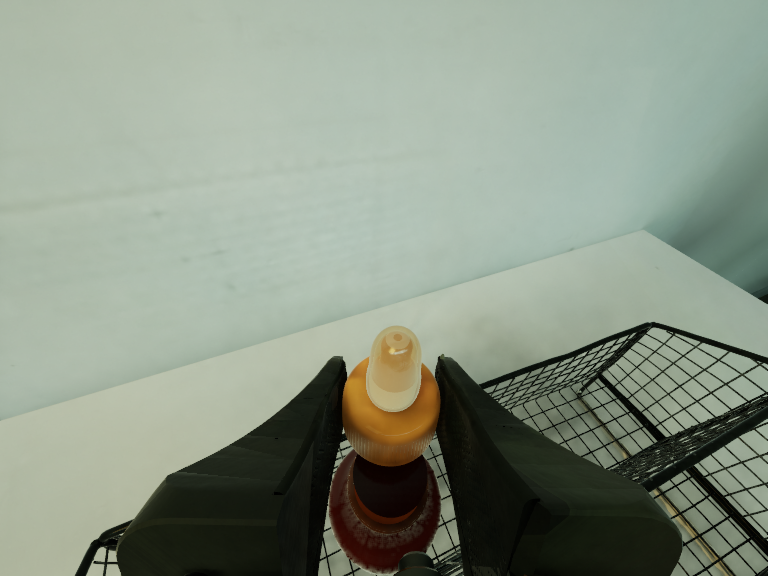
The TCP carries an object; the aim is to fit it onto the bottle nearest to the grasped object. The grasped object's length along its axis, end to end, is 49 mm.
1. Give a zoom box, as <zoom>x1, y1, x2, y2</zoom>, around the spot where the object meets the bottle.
<zoom>300, 240, 590, 530</zoom>
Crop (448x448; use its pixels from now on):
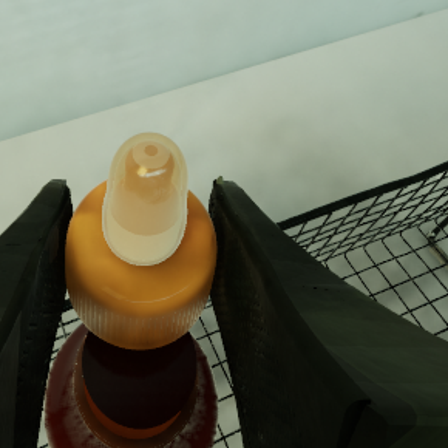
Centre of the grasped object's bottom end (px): (138, 270)
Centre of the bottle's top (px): (139, 357)
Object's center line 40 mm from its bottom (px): (145, 172)
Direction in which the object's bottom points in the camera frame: [-0.02, 0.70, 0.71]
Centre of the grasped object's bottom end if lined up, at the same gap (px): (140, 349)
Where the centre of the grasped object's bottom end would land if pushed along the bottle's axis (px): (137, 280)
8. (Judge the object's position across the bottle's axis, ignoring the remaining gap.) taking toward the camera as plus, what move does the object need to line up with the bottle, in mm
+15.8 mm
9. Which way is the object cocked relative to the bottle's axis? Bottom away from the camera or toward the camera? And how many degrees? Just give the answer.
Toward, 1°
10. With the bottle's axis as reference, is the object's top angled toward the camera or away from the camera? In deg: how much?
Away, 1°
